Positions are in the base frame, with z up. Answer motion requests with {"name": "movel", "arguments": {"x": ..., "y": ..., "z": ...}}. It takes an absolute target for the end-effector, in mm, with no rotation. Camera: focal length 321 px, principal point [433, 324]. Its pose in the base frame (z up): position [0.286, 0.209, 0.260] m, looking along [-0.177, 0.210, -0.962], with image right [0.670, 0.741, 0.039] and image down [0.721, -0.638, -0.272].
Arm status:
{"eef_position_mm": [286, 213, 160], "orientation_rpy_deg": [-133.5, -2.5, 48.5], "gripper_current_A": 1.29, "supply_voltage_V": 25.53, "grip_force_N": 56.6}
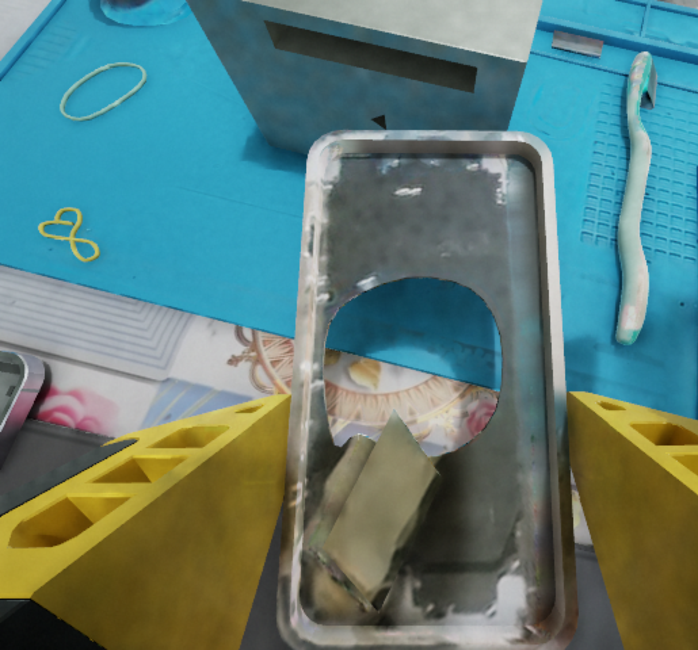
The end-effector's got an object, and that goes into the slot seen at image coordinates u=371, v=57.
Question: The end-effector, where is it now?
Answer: [286, 213, 160]
